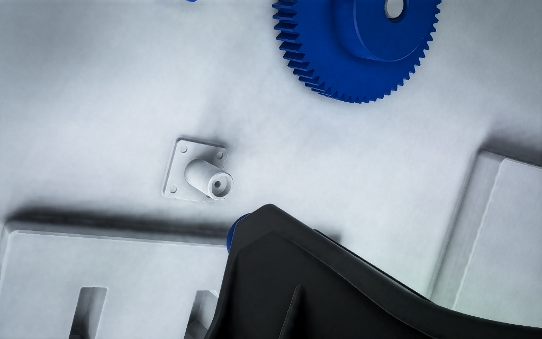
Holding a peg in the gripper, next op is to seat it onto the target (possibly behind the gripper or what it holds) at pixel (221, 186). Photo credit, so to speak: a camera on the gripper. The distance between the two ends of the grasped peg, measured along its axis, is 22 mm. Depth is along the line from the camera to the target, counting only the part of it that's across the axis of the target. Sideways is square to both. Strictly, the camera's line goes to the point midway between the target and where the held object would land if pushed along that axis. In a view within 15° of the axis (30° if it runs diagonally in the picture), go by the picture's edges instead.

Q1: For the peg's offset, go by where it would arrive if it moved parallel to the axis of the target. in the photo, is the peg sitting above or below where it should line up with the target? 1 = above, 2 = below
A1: 2

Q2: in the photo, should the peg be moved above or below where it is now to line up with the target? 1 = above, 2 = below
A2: 1

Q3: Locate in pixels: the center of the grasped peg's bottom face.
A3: [250, 238]

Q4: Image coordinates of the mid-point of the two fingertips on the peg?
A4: [276, 225]

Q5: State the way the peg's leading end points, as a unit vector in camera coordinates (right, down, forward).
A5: [-0.50, -0.18, 0.84]

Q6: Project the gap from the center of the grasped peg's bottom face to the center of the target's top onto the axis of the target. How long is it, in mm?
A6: 18.3 mm

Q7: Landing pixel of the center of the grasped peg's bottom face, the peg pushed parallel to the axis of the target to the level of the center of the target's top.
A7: [216, 215]
